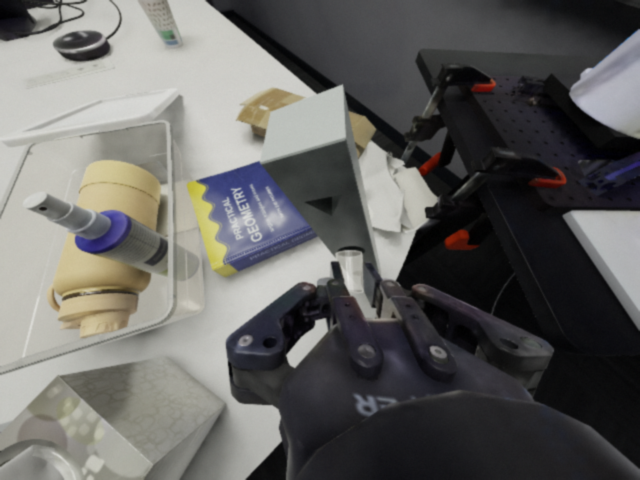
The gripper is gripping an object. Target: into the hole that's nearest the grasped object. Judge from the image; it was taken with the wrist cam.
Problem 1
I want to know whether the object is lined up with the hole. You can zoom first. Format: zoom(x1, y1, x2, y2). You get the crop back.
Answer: zoom(290, 230, 390, 330)
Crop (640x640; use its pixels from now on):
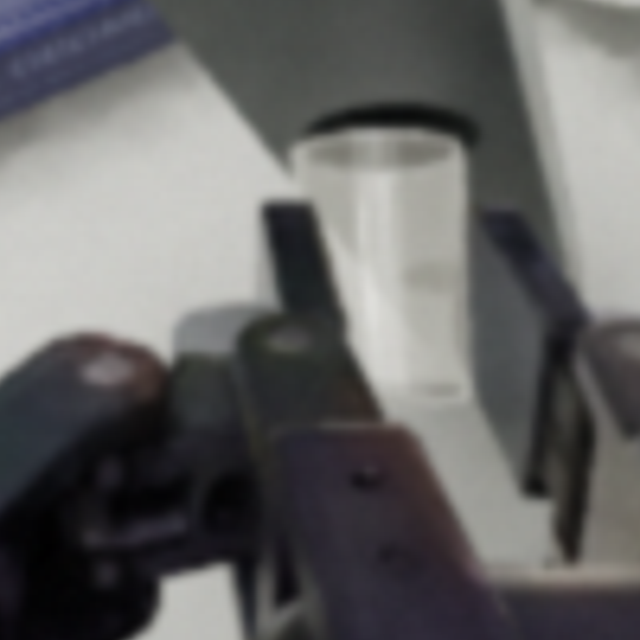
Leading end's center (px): (376, 151)
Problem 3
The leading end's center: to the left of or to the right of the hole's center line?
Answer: Left
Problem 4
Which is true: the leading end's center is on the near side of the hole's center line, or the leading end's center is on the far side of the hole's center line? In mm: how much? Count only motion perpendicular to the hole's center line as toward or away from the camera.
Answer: Hard to tell from this view: somewhere between 7.0 mm to the near side and 4.0 mm to the far side. A closer look or another angle would help.
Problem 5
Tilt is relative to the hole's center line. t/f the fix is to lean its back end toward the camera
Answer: true
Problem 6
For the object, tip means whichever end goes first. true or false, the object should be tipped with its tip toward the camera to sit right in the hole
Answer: false
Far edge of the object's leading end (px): (377, 172)
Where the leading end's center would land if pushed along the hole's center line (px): (375, 138)
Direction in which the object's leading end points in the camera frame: [0.01, -0.94, 0.33]
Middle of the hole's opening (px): (390, 138)
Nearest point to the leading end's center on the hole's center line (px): (391, 151)
